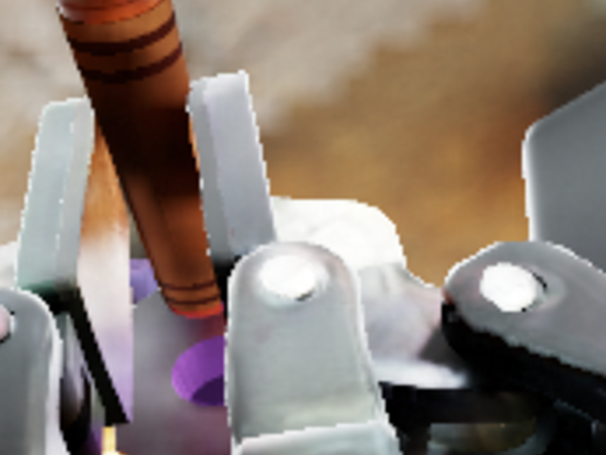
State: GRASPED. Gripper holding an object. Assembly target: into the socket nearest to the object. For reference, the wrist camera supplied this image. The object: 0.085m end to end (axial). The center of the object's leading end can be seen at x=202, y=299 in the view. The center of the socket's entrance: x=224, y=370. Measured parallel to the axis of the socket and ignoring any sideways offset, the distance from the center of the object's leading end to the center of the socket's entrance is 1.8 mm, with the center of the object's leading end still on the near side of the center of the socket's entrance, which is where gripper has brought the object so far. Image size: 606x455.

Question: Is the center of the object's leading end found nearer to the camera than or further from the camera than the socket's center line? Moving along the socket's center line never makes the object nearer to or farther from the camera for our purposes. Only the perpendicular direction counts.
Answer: further

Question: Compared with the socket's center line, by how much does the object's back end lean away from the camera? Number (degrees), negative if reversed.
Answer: 5
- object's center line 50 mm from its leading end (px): x=148, y=118
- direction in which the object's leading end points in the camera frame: [0.11, 0.53, 0.84]
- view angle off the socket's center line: 19°
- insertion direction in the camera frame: [0.09, 0.46, 0.88]
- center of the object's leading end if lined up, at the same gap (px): x=223, y=367
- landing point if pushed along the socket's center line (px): x=204, y=303
